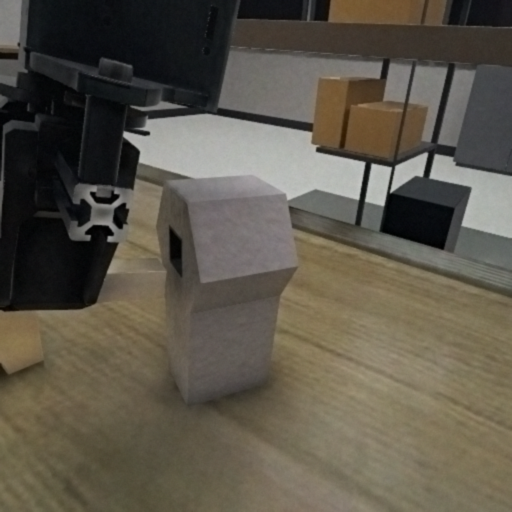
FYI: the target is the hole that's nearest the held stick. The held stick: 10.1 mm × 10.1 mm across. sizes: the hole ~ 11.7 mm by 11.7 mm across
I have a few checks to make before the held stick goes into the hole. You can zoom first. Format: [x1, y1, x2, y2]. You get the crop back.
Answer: [100, 200, 240, 340]
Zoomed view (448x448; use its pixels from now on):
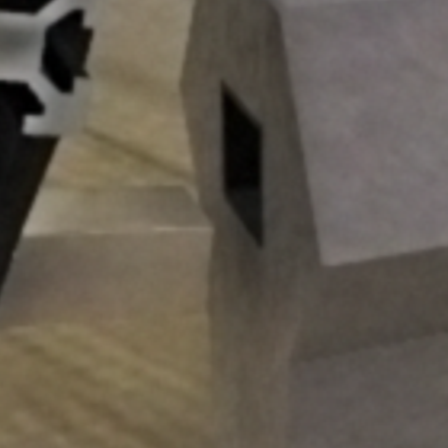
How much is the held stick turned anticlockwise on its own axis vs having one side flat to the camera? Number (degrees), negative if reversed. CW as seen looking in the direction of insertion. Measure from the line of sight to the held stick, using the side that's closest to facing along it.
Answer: -28
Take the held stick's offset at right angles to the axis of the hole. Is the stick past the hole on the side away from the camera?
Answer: Yes
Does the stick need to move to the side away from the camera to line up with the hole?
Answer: No
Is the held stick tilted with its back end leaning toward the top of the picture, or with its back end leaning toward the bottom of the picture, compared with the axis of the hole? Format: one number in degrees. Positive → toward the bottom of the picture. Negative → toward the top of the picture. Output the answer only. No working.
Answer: -6
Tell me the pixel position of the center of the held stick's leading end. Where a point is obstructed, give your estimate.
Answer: [193, 248]
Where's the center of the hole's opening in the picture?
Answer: [241, 163]
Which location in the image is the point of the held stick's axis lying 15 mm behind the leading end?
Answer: [45, 255]
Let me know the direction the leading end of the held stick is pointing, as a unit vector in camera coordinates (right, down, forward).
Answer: [0.86, -0.02, 0.51]
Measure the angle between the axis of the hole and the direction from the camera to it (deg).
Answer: 74°
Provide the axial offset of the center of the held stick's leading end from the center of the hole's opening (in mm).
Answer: 4.8 mm
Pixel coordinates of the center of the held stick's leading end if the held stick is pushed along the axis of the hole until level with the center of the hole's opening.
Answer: [238, 240]
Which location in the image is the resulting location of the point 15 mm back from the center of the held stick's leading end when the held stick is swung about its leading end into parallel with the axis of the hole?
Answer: [44, 272]
